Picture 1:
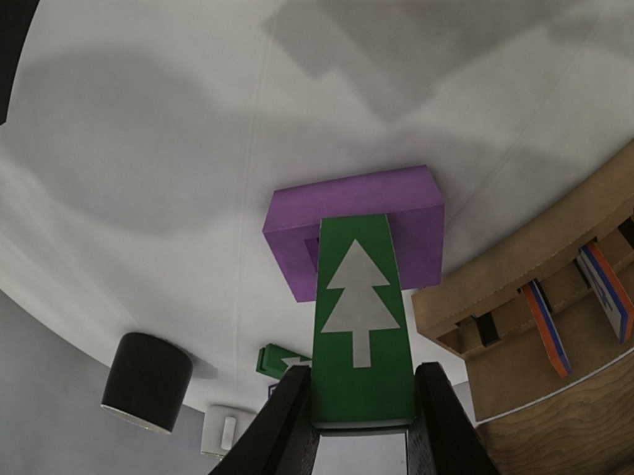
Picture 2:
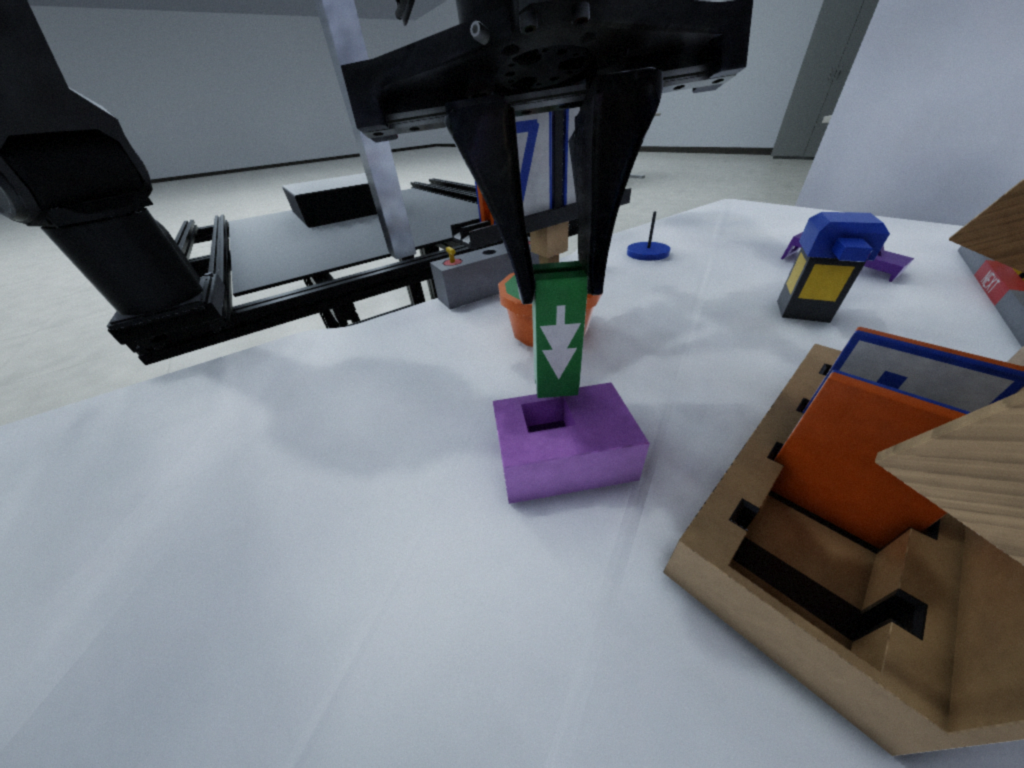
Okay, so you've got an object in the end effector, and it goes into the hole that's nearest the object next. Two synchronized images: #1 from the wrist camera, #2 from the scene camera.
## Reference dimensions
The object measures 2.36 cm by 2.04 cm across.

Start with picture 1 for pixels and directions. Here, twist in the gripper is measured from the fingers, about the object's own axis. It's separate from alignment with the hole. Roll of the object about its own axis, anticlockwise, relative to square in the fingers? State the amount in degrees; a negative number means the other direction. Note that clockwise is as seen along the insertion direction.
-1
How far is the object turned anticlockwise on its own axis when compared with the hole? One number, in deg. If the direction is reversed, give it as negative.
-6
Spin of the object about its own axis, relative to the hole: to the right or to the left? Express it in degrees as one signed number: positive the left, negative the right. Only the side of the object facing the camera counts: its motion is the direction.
-6
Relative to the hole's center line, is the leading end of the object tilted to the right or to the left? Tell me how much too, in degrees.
1 deg left
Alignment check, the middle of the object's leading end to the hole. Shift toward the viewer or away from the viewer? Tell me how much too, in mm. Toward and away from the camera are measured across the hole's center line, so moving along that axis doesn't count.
16.7 mm away
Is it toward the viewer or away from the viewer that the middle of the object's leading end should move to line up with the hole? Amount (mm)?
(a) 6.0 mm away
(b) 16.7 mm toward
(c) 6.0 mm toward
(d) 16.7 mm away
d
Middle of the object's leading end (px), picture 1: (354,235)
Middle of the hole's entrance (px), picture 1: (340,254)
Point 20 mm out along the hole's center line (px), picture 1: (340,291)
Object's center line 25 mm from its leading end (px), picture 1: (358,287)
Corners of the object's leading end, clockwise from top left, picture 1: (320,216), (386,211), (385,252), (327,256)
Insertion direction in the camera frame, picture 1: [0.06, -0.67, 0.74]
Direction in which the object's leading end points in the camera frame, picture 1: [0.05, -0.67, 0.74]
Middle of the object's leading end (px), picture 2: (555,386)
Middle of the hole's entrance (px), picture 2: (547,414)
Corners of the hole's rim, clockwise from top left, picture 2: (520,404), (564,397), (576,424), (528,432)
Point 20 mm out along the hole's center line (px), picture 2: (547,387)
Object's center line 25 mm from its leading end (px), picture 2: (556,351)
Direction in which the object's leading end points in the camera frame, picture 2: [0.06, 0.77, 0.63]
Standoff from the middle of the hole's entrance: 6.5 mm
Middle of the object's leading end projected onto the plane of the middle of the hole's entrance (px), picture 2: (555,394)
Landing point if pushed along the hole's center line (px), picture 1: (354,224)
